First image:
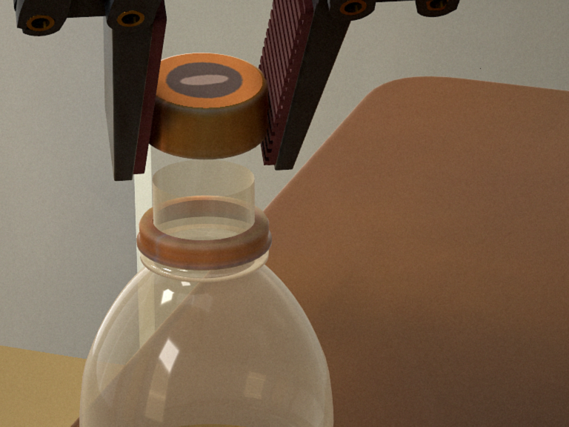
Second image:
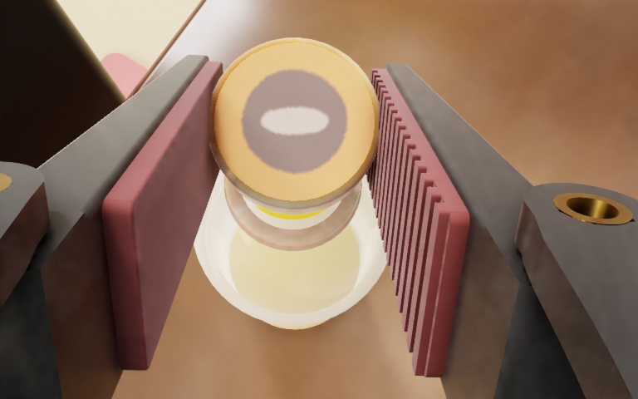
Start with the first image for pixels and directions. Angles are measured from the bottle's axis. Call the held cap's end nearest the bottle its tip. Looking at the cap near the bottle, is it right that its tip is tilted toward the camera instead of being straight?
No
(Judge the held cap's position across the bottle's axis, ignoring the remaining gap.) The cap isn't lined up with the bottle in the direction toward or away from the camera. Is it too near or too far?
Too far
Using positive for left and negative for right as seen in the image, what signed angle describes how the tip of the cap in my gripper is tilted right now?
2°
